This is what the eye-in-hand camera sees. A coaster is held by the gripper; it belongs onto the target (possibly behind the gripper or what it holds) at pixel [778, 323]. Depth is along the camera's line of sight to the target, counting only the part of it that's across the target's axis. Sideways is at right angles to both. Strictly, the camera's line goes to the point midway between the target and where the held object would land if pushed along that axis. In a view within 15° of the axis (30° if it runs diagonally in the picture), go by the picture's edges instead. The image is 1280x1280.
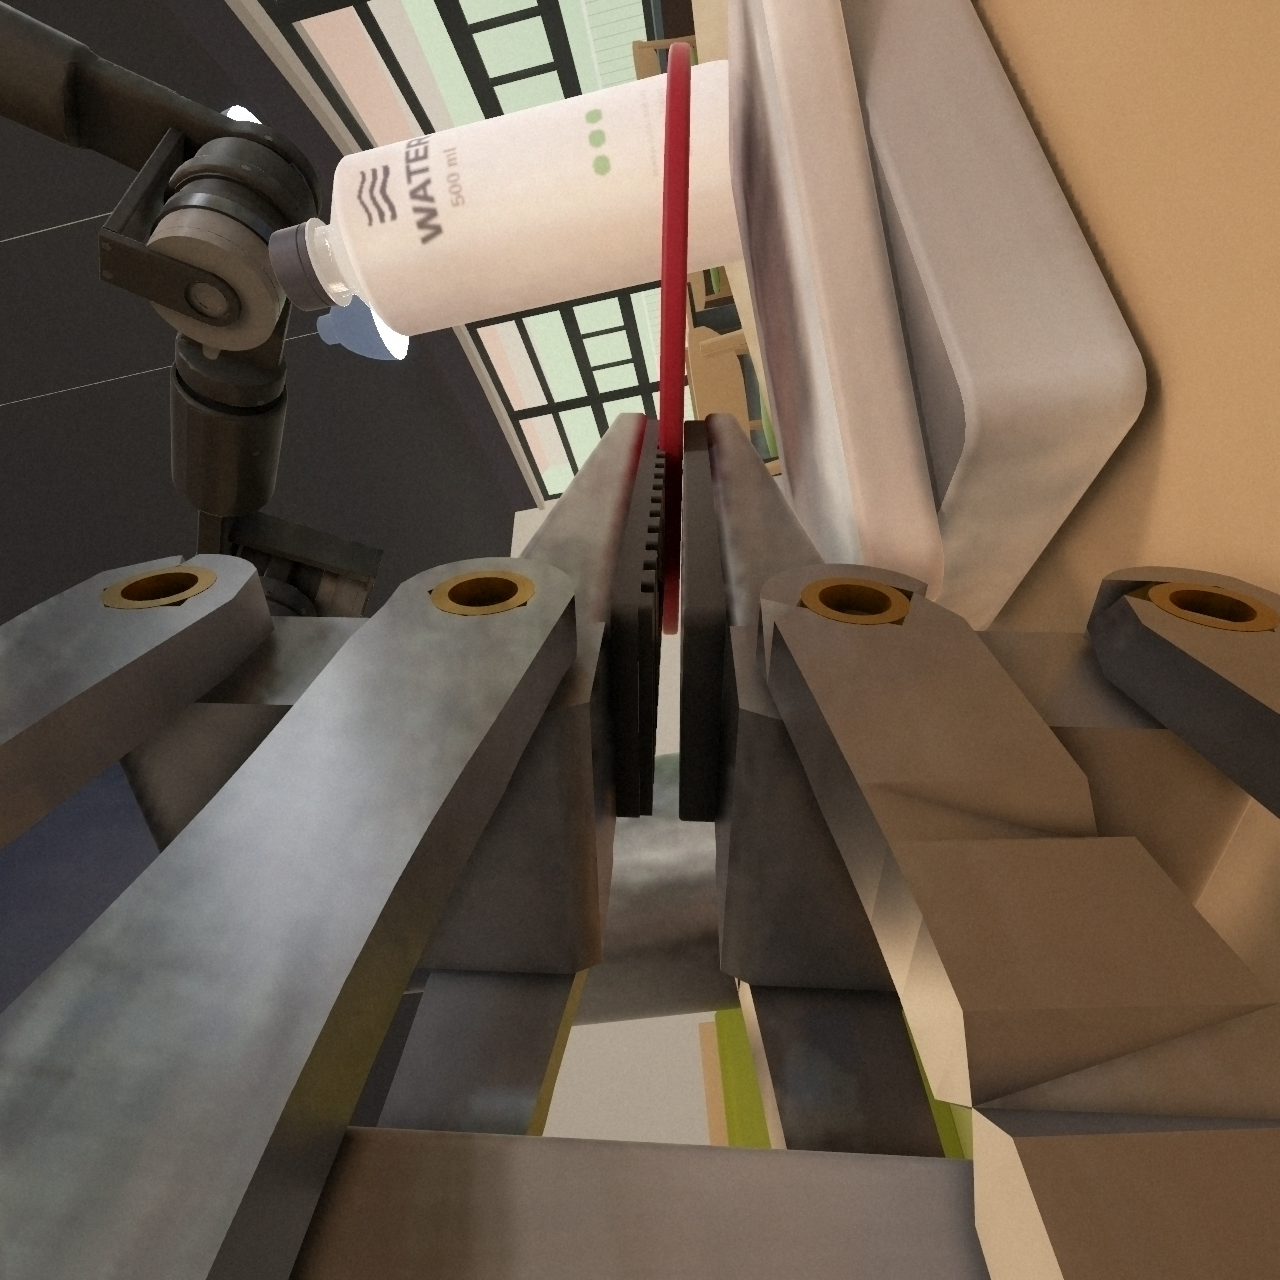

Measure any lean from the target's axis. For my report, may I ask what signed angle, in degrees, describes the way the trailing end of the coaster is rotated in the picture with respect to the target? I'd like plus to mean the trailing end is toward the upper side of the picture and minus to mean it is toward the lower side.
+11°
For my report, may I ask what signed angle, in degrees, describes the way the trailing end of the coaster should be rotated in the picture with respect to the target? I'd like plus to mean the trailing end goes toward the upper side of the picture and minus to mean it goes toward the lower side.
-11°
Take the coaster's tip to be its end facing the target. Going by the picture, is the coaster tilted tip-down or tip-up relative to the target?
tip-down
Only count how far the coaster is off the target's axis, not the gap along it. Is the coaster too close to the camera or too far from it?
Too far
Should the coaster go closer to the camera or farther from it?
Closer
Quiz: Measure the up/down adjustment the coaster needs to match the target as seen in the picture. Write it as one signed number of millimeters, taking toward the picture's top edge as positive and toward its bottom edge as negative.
+4.8 mm
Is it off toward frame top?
No
